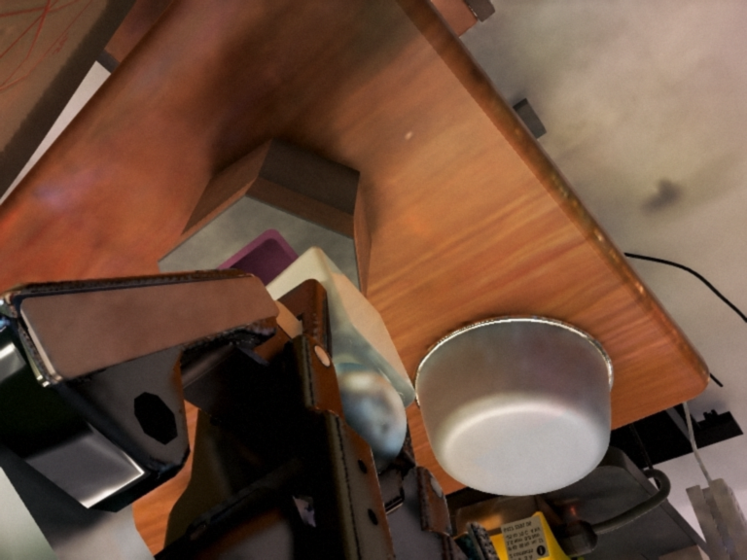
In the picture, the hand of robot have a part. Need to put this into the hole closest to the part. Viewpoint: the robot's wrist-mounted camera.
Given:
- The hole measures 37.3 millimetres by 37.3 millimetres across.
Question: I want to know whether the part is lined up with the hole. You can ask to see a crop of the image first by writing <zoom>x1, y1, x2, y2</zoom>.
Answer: <zoom>70, 70, 510, 510</zoom>
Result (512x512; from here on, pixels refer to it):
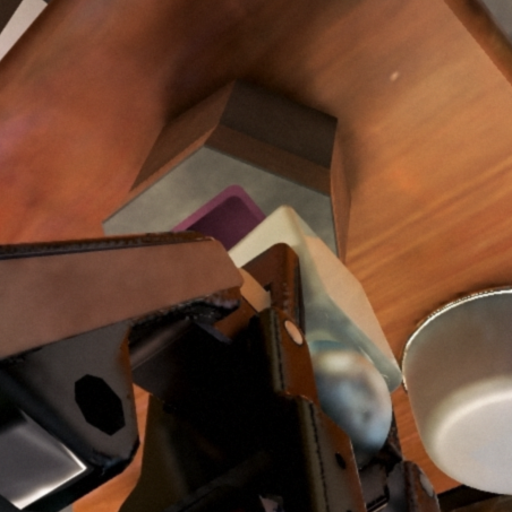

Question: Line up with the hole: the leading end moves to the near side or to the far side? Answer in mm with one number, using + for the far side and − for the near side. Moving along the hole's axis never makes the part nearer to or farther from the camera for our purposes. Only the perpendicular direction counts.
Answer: +10.9

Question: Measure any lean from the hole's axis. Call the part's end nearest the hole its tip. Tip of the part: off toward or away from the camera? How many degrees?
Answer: Away, 6°

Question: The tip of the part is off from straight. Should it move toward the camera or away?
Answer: toward

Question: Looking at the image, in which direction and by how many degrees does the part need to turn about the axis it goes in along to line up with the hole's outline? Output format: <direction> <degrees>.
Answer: clockwise 2

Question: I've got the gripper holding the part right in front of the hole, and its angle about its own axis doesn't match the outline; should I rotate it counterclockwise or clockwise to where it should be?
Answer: Rotate it 2° clockwise.
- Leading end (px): [279, 285]
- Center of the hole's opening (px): [227, 270]
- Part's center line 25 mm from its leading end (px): [291, 320]
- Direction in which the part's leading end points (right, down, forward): [-0.23, -0.30, 0.93]
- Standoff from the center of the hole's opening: 26.0 mm
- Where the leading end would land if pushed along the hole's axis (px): [284, 251]
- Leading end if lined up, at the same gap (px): [216, 306]
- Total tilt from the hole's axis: 11°
